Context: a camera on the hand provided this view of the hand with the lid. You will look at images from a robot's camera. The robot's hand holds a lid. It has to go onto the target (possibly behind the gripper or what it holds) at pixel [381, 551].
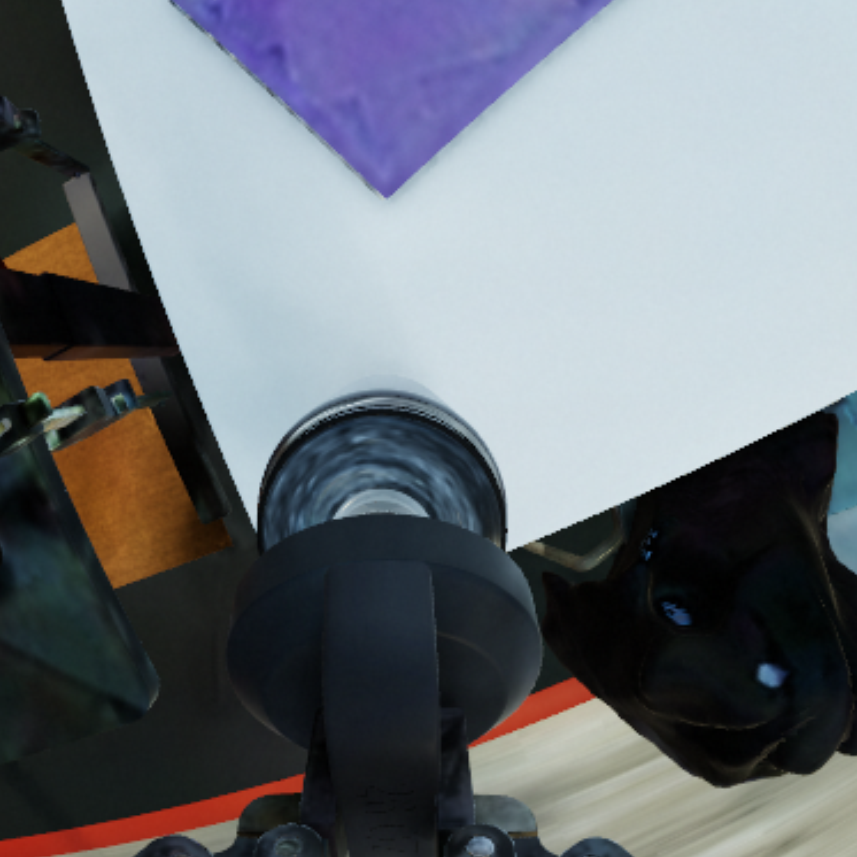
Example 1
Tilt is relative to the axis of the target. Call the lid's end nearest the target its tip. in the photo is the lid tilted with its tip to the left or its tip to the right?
left
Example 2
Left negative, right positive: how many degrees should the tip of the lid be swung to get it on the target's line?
2°
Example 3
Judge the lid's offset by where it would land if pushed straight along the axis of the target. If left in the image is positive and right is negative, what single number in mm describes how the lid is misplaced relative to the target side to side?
-1.1 mm
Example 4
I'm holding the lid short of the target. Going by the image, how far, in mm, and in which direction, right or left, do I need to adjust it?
1.1 mm, left
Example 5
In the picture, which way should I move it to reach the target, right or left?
left
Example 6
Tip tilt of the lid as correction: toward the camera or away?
As correction, the tip should be tilted 27° away from the camera.
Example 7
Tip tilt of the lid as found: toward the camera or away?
As found, the tip is tilted 27° toward the camera.
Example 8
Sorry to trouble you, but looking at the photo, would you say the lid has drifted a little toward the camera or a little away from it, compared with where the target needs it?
away
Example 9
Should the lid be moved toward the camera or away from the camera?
toward the camera
